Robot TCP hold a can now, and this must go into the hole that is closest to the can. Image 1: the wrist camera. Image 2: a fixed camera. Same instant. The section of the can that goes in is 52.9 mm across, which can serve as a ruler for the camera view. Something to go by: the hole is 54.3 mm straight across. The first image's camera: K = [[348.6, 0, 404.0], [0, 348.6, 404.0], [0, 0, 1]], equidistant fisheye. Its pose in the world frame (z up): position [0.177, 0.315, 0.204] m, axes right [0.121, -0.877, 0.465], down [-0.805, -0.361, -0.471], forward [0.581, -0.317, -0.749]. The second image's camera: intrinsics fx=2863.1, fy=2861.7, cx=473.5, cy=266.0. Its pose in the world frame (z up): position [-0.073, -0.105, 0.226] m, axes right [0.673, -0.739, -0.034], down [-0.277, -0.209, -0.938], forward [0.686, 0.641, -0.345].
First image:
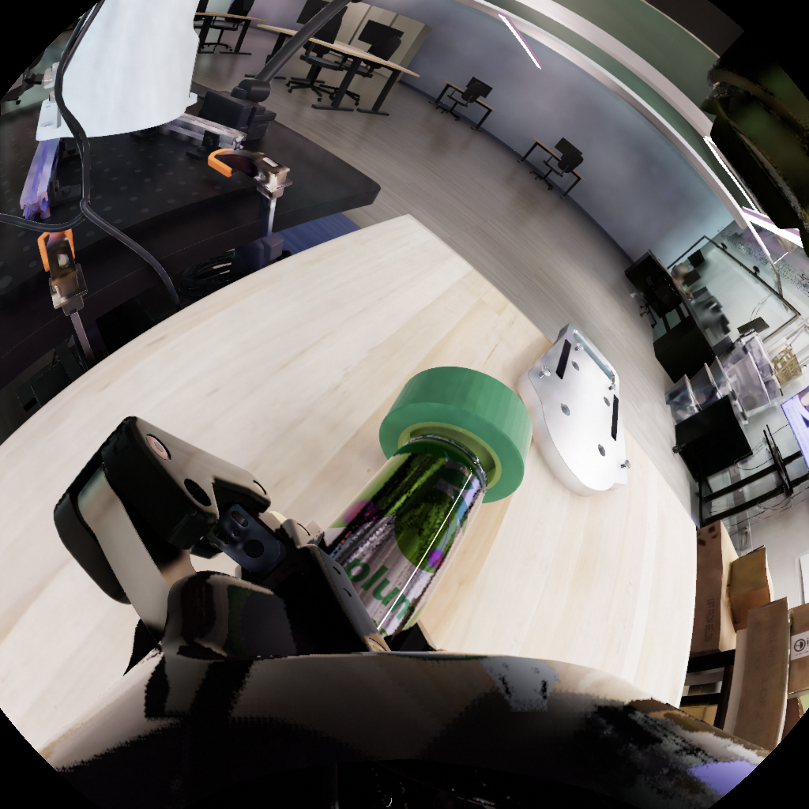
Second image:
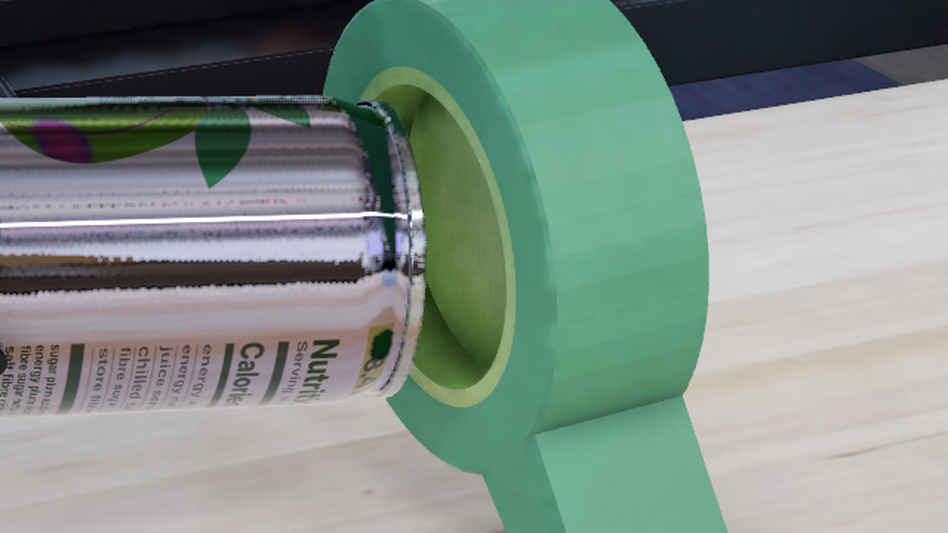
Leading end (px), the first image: (442, 473)
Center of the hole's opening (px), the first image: (448, 461)
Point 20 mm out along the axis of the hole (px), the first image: (436, 490)
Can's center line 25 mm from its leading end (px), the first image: (421, 503)
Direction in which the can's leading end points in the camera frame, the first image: [0.48, -0.46, 0.75]
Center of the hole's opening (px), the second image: (427, 237)
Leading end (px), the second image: (382, 248)
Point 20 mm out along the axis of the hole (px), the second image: (325, 260)
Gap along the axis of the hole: 9 mm
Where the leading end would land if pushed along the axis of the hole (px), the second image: (426, 238)
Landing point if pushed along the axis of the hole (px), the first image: (447, 461)

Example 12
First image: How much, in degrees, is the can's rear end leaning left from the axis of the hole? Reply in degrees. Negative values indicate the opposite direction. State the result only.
8

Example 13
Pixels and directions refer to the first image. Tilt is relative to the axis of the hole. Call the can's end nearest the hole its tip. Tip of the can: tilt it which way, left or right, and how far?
8° to the left

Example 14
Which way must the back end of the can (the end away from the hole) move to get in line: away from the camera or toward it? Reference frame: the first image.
Away from the camera

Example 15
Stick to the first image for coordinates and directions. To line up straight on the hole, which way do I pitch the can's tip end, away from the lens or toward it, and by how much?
Toward the lens, 11°

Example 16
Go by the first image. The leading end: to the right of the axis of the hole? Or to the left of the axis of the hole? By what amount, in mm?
0 mm

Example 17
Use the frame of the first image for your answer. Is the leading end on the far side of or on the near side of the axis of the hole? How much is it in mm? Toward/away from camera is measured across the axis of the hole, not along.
0 mm
